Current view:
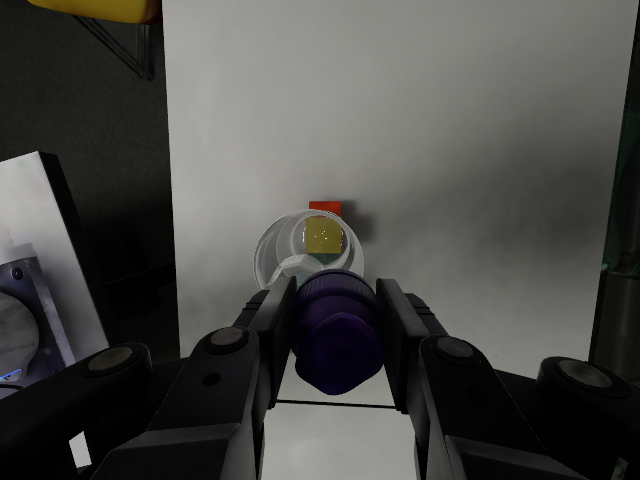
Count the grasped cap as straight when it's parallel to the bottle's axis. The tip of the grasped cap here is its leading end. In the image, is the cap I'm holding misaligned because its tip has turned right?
No
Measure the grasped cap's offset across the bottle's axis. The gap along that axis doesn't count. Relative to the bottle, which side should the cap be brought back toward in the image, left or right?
Left
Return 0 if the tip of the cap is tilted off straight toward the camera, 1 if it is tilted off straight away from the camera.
0
